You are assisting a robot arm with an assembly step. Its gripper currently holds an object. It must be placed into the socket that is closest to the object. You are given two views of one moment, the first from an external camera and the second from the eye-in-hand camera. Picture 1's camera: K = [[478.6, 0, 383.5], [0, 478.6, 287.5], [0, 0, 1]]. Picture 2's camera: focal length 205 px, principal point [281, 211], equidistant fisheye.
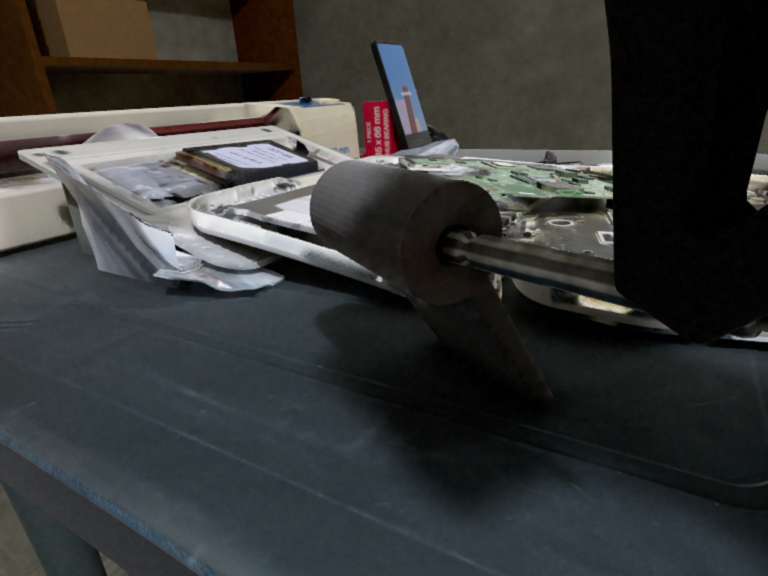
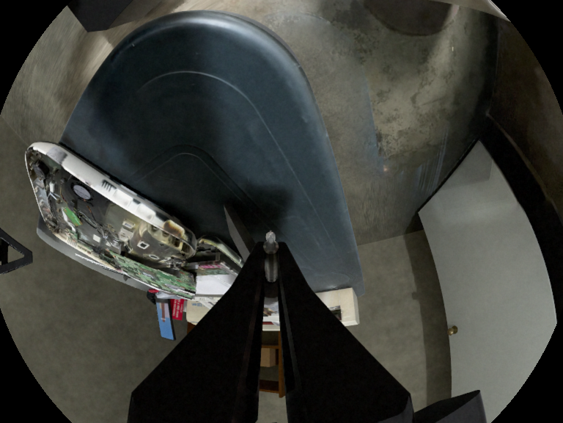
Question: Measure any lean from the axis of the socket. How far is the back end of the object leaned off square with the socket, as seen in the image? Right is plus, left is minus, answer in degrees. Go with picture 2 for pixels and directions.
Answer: -3°
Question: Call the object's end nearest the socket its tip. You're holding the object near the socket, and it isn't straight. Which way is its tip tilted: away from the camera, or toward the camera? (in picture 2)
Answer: away
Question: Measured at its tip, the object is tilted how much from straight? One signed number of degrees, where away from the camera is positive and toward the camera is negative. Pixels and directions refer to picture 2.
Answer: +5°
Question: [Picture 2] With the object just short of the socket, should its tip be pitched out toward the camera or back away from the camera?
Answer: Out toward the camera
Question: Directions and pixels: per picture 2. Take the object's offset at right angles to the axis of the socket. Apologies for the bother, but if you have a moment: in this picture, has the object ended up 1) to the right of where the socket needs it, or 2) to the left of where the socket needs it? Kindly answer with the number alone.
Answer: 1
